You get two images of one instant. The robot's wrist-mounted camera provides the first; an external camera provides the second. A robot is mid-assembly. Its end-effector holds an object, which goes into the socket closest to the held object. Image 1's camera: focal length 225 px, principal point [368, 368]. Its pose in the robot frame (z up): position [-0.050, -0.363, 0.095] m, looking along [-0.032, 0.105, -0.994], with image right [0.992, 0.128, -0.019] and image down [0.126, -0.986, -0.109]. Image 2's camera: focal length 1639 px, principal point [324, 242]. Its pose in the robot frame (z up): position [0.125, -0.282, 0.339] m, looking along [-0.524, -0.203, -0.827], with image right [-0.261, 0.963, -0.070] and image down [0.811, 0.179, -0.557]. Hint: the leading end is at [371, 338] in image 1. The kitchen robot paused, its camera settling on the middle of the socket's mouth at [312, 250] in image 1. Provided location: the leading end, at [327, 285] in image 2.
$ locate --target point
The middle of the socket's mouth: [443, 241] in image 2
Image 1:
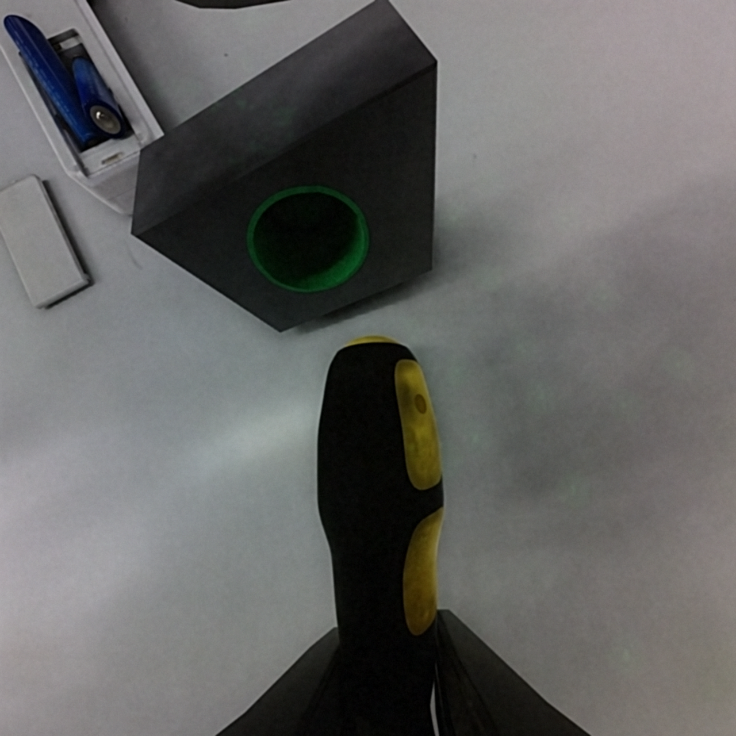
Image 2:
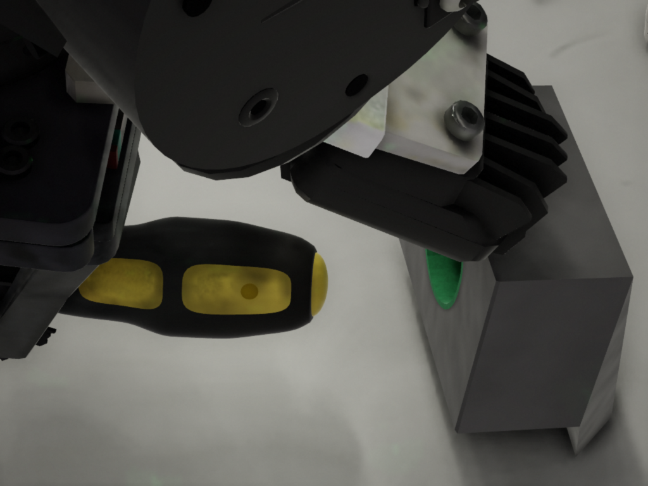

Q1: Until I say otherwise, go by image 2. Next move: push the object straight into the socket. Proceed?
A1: No. Swing the object's rear end 5° down in the image and 16° toward the camera, pivoting on its leading end. Move the object 0.009 m up in the image and 0.001 m away from the camera. Then slide it straight in.
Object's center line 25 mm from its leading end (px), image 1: [377, 450]
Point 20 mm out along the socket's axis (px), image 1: [329, 316]
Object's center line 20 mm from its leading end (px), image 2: [235, 280]
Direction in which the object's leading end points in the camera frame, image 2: [1.00, 0.05, -0.08]
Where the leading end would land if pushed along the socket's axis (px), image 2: [446, 280]
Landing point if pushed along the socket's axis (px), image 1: [345, 254]
